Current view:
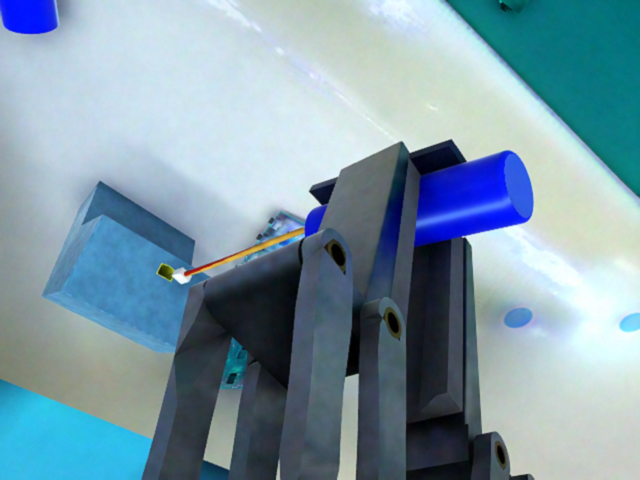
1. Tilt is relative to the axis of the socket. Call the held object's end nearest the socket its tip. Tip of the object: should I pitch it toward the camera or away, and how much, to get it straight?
Away, 12°
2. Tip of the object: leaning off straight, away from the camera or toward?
Toward
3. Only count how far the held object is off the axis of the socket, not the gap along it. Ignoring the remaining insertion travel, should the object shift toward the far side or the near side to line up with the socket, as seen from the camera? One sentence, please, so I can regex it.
It should shift toward the near side.
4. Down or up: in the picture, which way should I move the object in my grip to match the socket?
up
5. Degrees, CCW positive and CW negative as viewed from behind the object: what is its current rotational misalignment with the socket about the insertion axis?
-10°
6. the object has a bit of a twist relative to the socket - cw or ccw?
cw
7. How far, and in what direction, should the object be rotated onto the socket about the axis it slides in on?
10 degrees counterclockwise
